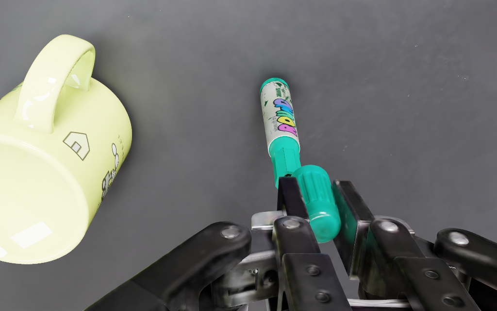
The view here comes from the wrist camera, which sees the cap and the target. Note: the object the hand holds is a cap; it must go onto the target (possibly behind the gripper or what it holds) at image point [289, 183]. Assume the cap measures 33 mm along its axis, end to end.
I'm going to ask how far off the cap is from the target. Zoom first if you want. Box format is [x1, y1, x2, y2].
[260, 140, 390, 270]
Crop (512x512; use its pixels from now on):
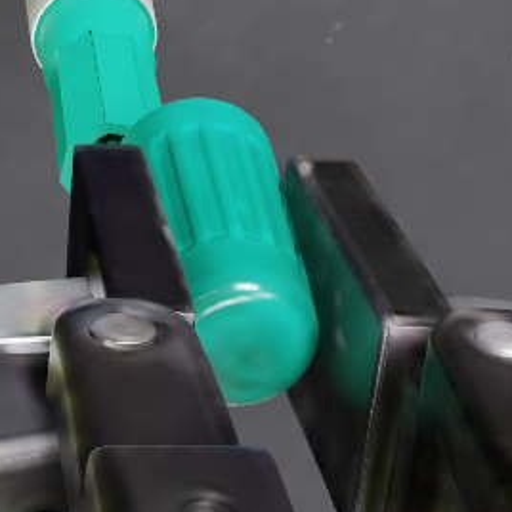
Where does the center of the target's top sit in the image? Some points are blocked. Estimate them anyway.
(116, 170)
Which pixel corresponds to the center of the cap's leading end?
(191, 167)
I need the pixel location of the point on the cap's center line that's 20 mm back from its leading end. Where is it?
(218, 272)
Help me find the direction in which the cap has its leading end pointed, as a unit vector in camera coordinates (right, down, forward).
[0.00, -0.45, 0.89]
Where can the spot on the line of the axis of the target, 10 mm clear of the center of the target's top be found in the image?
(124, 221)
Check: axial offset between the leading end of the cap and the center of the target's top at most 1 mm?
No
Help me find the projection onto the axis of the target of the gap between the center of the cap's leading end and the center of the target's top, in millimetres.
7
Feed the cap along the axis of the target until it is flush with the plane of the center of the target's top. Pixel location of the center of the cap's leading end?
(182, 130)
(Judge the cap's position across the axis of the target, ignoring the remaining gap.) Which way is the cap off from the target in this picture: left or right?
right
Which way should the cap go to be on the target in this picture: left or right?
left
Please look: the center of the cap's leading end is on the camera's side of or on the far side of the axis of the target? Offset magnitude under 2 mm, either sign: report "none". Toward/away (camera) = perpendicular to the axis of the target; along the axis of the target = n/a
Camera's side
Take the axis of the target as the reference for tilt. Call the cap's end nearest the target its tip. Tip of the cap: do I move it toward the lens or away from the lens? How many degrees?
Toward the lens, 3°
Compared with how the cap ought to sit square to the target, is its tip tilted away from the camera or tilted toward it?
Away from the camera
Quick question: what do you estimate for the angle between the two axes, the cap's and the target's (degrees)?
3
